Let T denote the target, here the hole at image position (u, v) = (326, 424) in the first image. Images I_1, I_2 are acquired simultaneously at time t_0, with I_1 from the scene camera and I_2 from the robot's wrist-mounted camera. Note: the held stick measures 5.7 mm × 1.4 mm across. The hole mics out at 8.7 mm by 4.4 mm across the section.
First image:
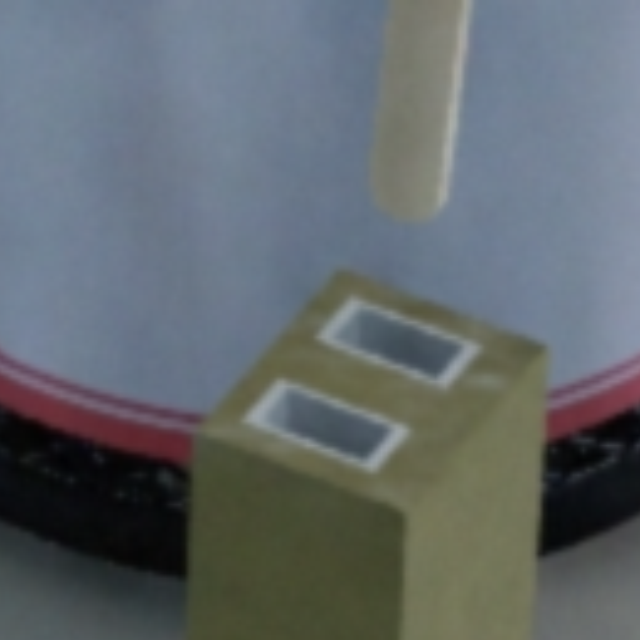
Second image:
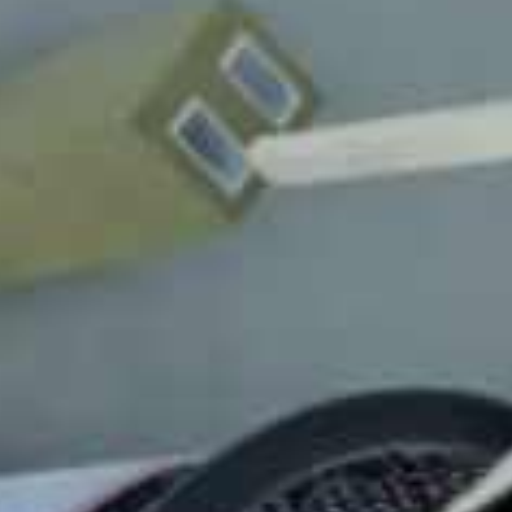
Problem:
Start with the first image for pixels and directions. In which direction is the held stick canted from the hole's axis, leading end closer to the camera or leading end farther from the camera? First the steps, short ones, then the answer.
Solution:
Leading end at (404, 218)
10 mm back along its center line: (418, 99)
If it were straight, that would be at (409, 108)
The difference has a component of 10.2 px farther from the camera
At about 8.74 px/mm, that's 10.2 / 8.74 = 1.2 mm
Its back end leans asin(1.2 / 10) = 7° that way, so its leading end points closer to the camera
=> Closer

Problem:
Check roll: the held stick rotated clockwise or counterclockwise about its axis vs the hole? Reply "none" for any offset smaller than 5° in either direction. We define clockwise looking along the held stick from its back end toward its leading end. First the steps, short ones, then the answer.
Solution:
Across its leading end, its midline runs from (374, 207) to (433, 229)
Matched to the hole, that would run from (374, 207) to (433, 229)
So it's rolled about 0°
=> none

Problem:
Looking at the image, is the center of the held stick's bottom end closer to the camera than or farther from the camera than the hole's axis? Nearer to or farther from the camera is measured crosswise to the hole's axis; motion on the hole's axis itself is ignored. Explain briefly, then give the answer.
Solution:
The first image: leading end at (404, 218), hole at (326, 424)
The second image: leading end at (257, 163), hole at (261, 81)
Let g be the gap along the axis, d the offset away from the first image's camera, and s the offset to the right in the first image
s ≈ 4.9 mm
In the first image it looks 15.0 mm out along the axis: 0.76 g + 0.64 d = 15.0
In the second image it looks -3.2 mm out along the axis: 0.63 g - 0.42 d - 0.65 s = -3.2
Solving: g = 8.7 mm, d = 13.1 mm
=> Farther

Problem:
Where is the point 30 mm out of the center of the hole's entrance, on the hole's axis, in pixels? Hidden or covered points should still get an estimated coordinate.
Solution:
(340, 92)

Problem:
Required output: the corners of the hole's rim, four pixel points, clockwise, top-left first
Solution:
(288, 387), (395, 428), (365, 462), (258, 421)

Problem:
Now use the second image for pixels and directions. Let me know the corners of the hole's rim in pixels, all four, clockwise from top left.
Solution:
(246, 41), (295, 95), (276, 121), (226, 67)

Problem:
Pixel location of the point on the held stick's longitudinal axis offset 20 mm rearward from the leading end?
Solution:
(366, 148)

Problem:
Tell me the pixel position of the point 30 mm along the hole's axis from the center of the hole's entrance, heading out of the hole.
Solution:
(438, 25)

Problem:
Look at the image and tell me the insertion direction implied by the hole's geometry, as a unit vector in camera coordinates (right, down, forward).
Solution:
[-0.78, 0.17, 0.61]

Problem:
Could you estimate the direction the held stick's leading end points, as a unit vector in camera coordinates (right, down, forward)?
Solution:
[-0.72, 0.08, 0.68]

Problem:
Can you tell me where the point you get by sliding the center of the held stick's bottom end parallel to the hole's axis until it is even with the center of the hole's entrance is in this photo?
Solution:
(209, 176)

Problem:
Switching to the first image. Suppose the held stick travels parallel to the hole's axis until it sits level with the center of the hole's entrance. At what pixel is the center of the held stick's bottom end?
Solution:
(399, 311)

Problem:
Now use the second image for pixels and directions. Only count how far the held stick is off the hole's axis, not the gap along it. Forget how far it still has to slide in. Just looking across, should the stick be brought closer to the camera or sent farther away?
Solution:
farther away

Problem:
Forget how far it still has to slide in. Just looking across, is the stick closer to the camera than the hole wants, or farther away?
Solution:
closer
